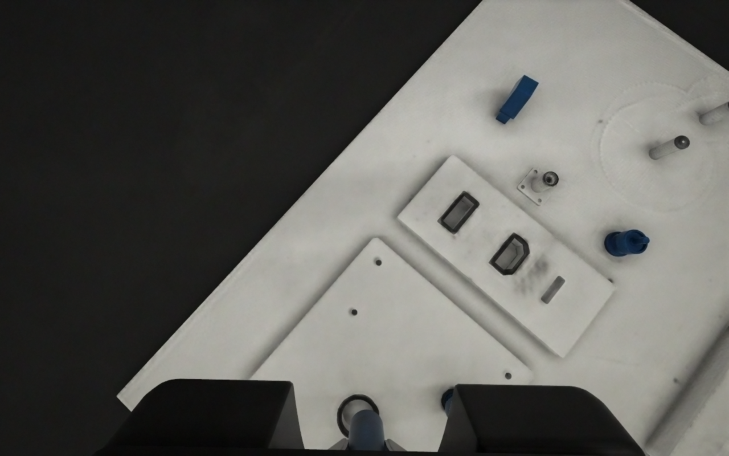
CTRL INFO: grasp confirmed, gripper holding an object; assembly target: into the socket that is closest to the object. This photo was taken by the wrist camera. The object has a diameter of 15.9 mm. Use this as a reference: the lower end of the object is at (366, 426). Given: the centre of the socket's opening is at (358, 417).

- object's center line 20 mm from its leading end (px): (366, 447)
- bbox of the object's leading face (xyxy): [349, 409, 383, 444]
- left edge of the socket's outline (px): (341, 417)
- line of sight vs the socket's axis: 20°
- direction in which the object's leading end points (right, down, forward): [0.00, 0.13, 0.99]
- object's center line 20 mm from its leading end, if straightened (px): (366, 446)
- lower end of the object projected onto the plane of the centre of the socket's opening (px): (366, 415)
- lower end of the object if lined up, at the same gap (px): (357, 428)
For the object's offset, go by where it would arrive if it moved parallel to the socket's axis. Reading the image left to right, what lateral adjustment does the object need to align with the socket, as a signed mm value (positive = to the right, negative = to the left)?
-4.1 mm
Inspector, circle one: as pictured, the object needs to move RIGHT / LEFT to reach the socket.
Left
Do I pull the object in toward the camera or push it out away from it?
Push it out away from the camera, 0.8 mm.
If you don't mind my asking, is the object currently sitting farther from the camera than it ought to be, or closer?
closer
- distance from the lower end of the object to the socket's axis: 4.2 mm
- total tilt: 1°
